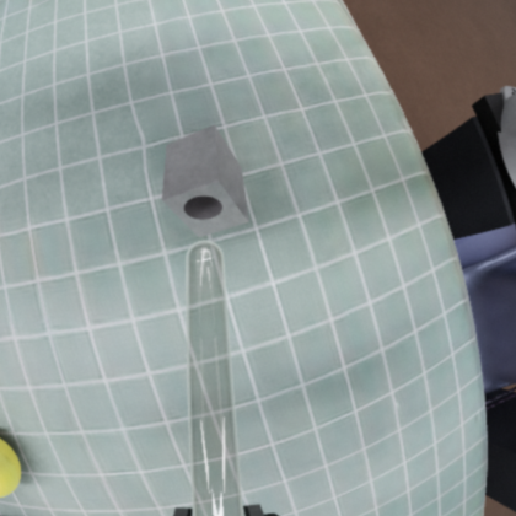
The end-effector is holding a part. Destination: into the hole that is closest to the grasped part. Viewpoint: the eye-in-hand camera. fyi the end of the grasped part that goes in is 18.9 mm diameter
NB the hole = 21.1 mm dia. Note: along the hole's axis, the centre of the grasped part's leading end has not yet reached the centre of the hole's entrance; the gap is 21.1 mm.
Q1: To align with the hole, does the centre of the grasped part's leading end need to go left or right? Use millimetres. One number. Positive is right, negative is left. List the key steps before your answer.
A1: Leading end at [204, 243], hole at [203, 208]
Gap along the axis ≈ 21.1 mm
Pushed straight in, it lands at [203, 210]
Its miss has a component of 0.2 px left
Scale that way ≈ 1.82 px/mm
Offset = 0.2 / 1.82 = 0.1 mm
So: +0.1
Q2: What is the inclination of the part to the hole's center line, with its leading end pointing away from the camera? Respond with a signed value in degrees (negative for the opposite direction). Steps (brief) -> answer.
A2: If it were straight, the part would be seen about 58° from end-on
It's seen about 58° from end-on
Its rear end leans 58 - 58 = 0°
So: 0
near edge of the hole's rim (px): [202, 195]
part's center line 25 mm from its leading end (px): [205, 287]
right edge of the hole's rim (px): [222, 207]
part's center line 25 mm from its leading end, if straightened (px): [205, 287]
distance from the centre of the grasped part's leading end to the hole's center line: 2.2 mm
